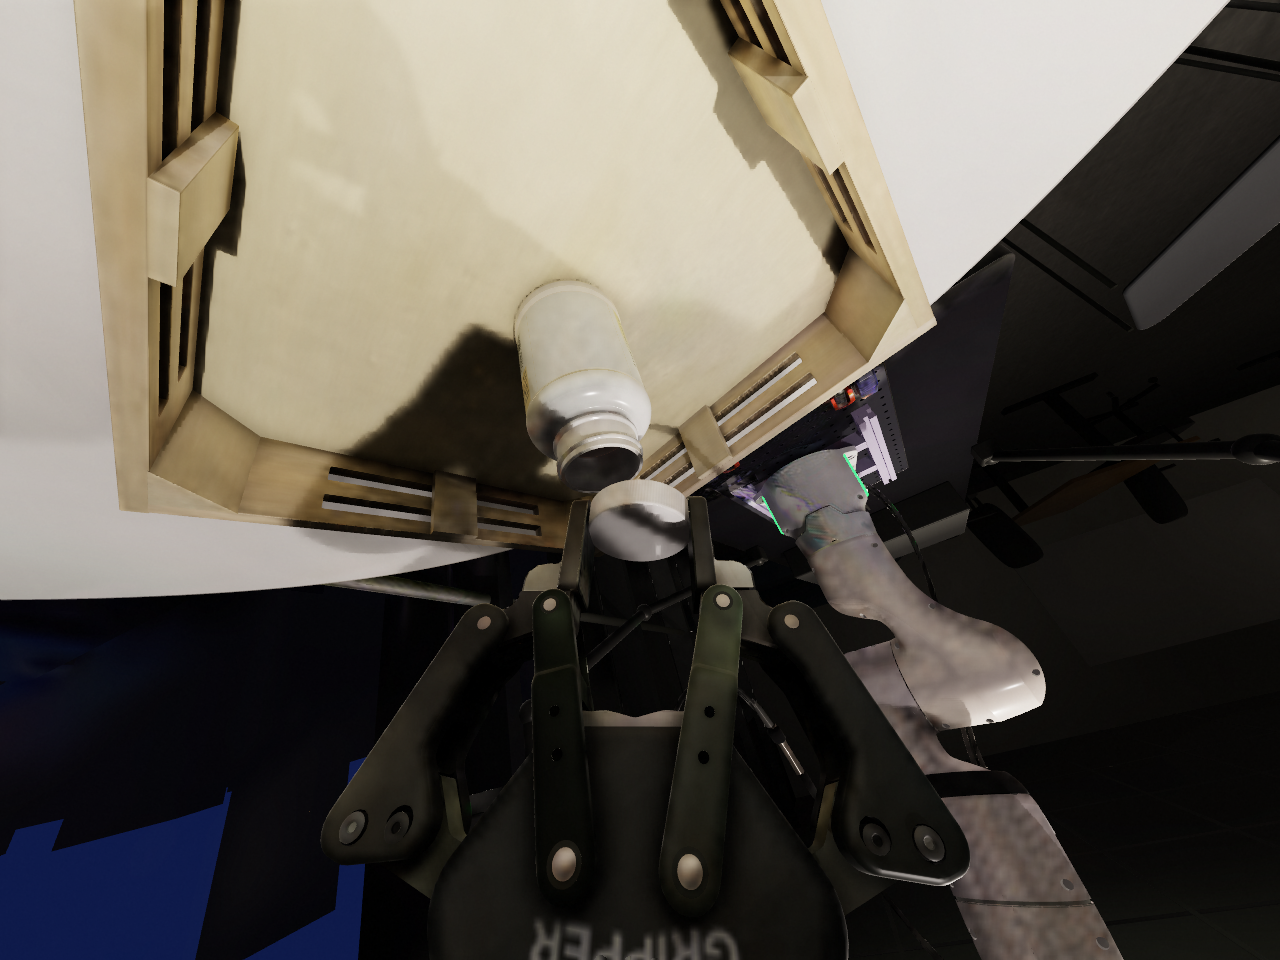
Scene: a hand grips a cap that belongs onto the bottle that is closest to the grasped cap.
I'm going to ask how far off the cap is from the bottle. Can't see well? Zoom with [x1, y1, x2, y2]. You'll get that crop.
[530, 370, 760, 600]
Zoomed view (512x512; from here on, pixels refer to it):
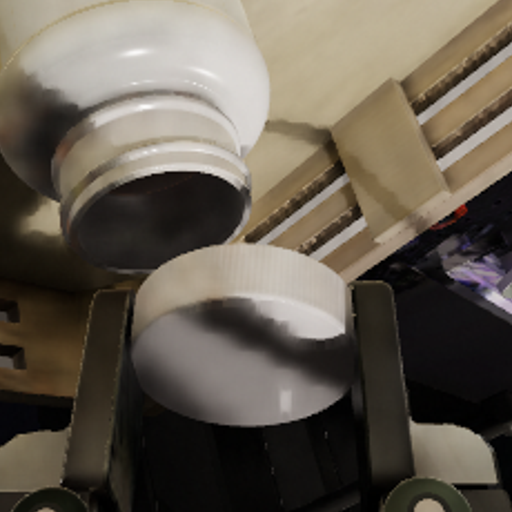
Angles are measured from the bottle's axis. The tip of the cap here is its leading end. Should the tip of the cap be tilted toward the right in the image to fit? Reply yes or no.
no
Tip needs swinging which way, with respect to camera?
Toward the camera.
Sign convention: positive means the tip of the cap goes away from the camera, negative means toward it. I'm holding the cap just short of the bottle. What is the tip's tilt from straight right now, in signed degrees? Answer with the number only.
11.5
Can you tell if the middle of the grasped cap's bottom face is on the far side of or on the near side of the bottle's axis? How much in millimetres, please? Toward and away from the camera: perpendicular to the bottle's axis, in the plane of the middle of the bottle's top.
Far side, 6 mm
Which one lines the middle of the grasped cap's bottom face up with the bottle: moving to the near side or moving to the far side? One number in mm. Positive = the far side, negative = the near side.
-6
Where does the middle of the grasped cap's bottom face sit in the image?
[245, 317]
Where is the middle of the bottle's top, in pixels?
[162, 224]
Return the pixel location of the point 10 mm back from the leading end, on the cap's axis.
[244, 363]
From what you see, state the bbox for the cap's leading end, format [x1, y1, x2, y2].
[134, 242, 357, 379]
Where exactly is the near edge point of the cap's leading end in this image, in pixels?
[234, 243]
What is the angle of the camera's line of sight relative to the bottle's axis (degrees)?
56.1°
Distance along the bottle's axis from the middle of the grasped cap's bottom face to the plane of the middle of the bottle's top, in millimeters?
21 mm
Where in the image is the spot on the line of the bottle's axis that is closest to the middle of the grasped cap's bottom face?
[185, 319]
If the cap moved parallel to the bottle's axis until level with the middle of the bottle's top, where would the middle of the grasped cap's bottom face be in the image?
[219, 226]
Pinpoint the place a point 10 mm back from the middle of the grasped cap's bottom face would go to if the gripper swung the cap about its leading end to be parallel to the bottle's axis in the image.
[259, 366]
